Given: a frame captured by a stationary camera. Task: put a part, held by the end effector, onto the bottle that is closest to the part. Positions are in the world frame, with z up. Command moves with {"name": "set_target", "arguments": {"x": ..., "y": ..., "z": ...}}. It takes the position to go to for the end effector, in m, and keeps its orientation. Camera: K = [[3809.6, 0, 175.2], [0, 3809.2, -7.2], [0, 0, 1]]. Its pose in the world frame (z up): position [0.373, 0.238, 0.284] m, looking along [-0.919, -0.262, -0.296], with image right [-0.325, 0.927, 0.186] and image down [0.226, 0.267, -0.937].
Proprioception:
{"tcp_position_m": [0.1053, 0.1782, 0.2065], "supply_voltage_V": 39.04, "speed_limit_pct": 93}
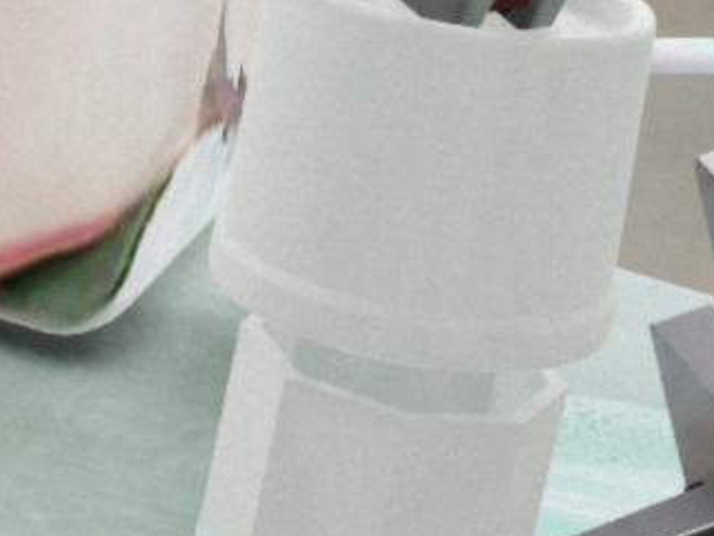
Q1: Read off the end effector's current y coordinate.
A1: 0.1782 m
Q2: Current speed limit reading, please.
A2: 93%
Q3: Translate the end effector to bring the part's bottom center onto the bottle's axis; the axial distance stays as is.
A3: {"name": "set_target", "arguments": {"x": 0.1014, "y": 0.1780, "z": 0.2065}}
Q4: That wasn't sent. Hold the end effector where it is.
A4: {"name": "set_target", "arguments": {"x": 0.1053, "y": 0.1782, "z": 0.2065}}
